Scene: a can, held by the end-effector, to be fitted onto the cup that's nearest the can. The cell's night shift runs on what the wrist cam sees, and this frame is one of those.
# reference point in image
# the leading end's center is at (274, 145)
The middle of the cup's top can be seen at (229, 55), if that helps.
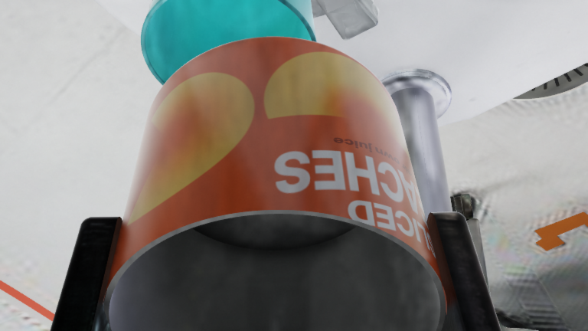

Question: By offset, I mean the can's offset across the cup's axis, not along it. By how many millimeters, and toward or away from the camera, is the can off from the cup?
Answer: 4.7 mm away from the camera.
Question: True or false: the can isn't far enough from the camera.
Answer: False
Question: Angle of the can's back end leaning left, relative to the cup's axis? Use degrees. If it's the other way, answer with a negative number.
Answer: -2
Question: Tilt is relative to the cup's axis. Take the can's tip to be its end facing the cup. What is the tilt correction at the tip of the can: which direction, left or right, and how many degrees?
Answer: Right, 2°
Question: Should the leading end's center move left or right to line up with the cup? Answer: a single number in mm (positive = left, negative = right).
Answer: 13.8
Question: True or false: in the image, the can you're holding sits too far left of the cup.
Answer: False
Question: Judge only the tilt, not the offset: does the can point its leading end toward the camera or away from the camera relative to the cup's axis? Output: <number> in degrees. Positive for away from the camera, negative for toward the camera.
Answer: 12
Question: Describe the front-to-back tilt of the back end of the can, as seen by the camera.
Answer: Leaning toward the camera
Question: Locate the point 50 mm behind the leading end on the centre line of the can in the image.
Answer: (276, 307)
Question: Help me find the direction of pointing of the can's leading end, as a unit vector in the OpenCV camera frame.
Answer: [-0.03, -0.66, 0.75]
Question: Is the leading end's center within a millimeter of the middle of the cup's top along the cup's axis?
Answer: No
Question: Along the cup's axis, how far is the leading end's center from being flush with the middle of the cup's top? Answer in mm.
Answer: 26.6 mm
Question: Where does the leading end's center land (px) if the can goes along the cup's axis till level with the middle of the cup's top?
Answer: (278, 72)
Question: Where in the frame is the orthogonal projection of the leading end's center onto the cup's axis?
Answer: (220, 129)
